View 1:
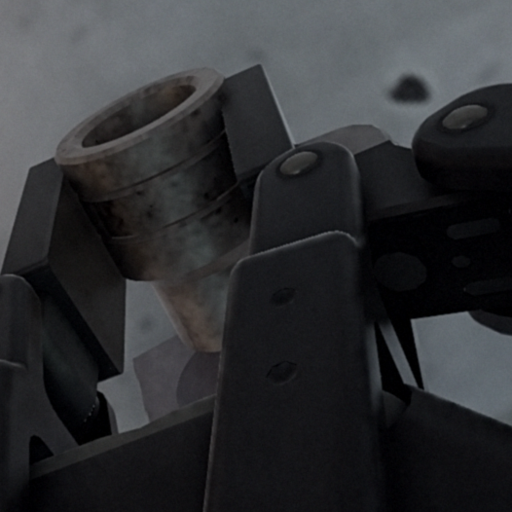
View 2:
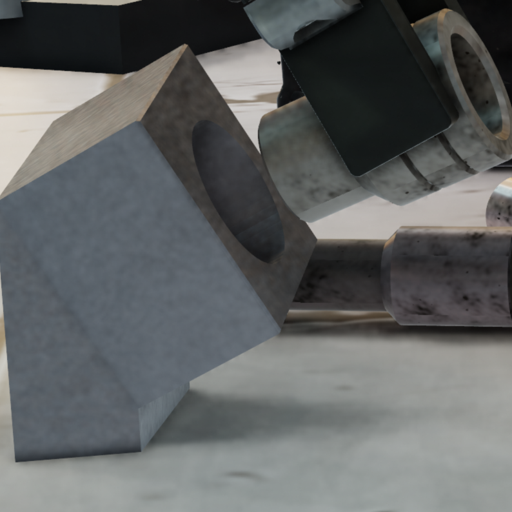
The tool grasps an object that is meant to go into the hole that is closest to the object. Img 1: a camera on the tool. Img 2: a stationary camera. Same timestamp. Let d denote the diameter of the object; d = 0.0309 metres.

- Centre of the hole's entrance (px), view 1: (250, 366)
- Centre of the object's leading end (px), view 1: (238, 313)
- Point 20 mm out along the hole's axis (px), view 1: (206, 288)
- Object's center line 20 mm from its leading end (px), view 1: (192, 224)
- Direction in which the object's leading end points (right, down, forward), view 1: [0.43, 0.81, 0.40]
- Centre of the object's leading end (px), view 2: (286, 169)
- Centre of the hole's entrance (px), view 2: (239, 191)
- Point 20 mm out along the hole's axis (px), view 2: (323, 144)
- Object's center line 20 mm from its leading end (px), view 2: (376, 129)
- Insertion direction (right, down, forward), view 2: [-0.81, 0.45, 0.37]
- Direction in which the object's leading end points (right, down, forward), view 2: [-0.85, 0.37, 0.38]
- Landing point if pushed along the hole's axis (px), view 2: (236, 197)
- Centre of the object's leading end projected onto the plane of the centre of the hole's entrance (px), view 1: (263, 359)

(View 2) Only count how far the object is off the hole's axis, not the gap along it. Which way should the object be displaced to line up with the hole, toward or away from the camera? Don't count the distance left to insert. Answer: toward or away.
away

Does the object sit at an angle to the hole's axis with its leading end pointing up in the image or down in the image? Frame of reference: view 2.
Up
